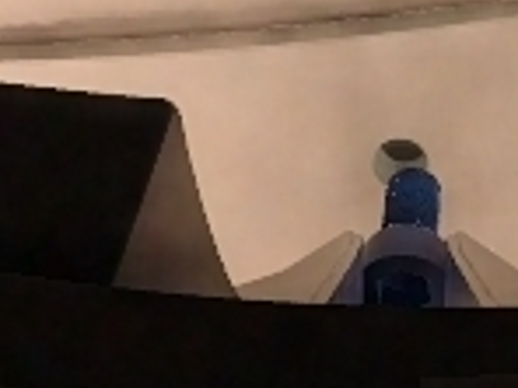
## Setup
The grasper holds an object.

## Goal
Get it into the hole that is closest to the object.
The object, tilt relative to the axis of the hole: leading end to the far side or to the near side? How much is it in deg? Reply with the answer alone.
near side, 10.5°
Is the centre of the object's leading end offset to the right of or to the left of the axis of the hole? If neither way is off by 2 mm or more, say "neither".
right
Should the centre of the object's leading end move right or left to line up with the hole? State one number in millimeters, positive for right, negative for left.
-2.7
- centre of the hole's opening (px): [400, 164]
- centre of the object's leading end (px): [413, 188]
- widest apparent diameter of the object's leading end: 54 px
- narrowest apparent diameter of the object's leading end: 44 px
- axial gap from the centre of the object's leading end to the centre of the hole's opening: 8.8 mm
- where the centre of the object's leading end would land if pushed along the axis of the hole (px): [416, 169]
